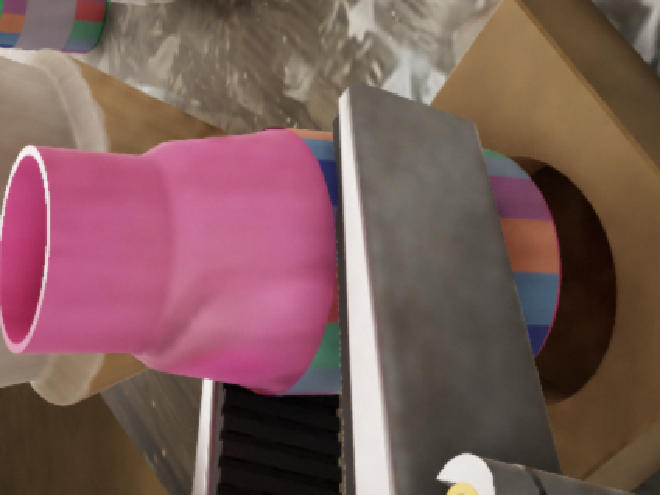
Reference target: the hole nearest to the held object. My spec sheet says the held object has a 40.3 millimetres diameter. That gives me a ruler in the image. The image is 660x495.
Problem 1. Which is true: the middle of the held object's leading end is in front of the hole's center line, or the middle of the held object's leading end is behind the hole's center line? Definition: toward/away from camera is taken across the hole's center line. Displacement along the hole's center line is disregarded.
behind
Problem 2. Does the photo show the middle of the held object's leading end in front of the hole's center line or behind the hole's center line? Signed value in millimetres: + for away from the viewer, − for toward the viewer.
3
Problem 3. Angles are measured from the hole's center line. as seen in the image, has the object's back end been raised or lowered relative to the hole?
it's been raised.
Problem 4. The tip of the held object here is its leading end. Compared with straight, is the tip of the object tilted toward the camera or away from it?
The tip is tilted 4° toward the camera.
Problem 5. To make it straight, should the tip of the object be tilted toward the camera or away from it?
The tip should be tilted 4° away from the camera.
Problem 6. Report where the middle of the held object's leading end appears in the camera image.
[480, 267]
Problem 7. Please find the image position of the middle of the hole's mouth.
[512, 279]
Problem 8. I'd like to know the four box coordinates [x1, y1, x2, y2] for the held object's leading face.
[411, 152, 565, 387]
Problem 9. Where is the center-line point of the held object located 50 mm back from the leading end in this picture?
[214, 256]
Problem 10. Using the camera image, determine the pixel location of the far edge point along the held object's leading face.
[410, 272]
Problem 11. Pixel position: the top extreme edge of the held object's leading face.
[476, 153]
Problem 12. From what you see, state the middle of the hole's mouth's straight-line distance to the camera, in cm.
17.5 cm
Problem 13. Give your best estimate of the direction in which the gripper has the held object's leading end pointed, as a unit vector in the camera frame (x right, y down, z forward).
[0.90, 0.09, 0.42]
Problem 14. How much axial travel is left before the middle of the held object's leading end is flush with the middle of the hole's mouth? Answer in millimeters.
4 mm
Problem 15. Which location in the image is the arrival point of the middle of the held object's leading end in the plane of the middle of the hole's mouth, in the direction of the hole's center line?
[497, 267]
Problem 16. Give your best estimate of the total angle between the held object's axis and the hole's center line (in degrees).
6°
